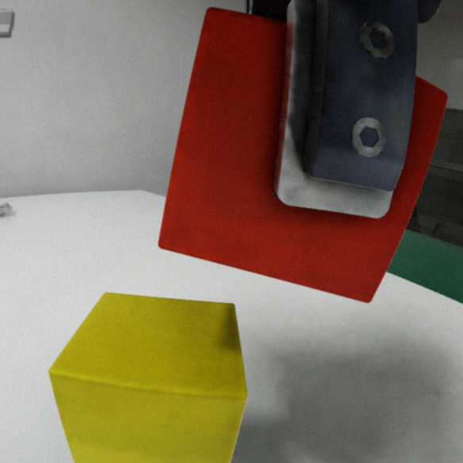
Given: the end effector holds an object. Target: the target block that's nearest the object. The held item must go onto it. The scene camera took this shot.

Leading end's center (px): (264, 236)
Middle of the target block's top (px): (158, 331)
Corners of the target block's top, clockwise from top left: (104, 290), (235, 302), (249, 395), (45, 370)
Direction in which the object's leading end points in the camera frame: [-0.20, 0.86, 0.46]
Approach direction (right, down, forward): [-0.06, 0.94, 0.33]
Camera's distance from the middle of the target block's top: 9.3 cm
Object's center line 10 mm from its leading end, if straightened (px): (269, 201)
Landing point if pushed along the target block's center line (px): (250, 330)
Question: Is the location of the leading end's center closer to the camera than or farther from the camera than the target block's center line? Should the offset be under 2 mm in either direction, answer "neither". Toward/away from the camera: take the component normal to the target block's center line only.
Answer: Farther
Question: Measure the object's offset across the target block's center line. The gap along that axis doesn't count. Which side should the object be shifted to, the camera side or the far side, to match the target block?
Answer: The camera side, 6.1 mm.
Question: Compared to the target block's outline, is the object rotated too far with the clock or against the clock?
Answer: with
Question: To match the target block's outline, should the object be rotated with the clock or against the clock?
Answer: against
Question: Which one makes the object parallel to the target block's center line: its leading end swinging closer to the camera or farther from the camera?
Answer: Closer
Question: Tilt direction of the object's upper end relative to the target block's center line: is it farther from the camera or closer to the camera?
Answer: Closer
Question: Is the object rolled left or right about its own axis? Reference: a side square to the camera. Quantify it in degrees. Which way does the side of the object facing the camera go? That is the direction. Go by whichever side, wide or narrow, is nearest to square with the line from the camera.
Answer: Right, 10°
